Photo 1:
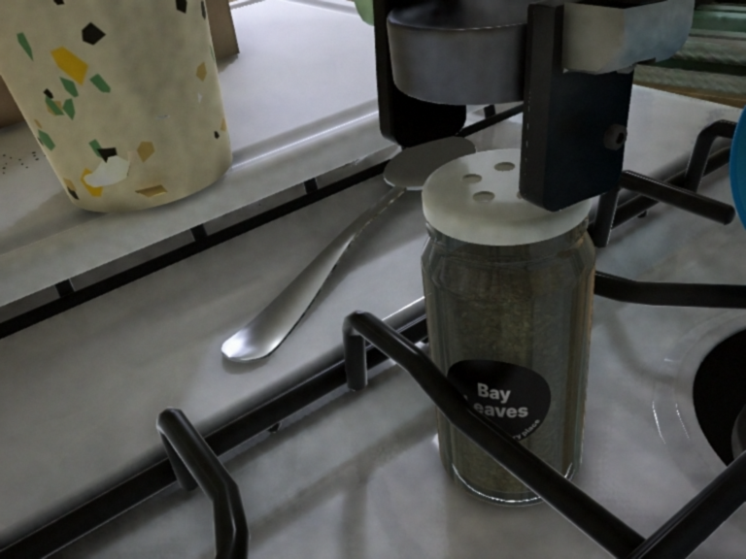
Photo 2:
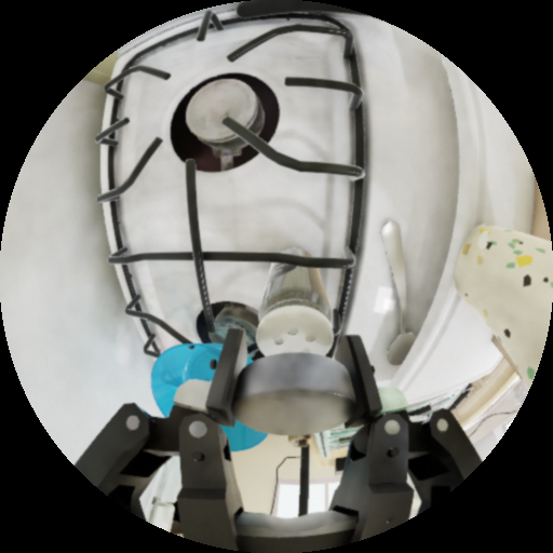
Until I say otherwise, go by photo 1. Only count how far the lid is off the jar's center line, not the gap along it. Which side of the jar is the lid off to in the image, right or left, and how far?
Left, 1 mm
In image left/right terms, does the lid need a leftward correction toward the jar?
No
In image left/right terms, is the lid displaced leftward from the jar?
Yes
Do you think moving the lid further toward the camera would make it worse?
Yes
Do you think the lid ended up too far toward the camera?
Yes
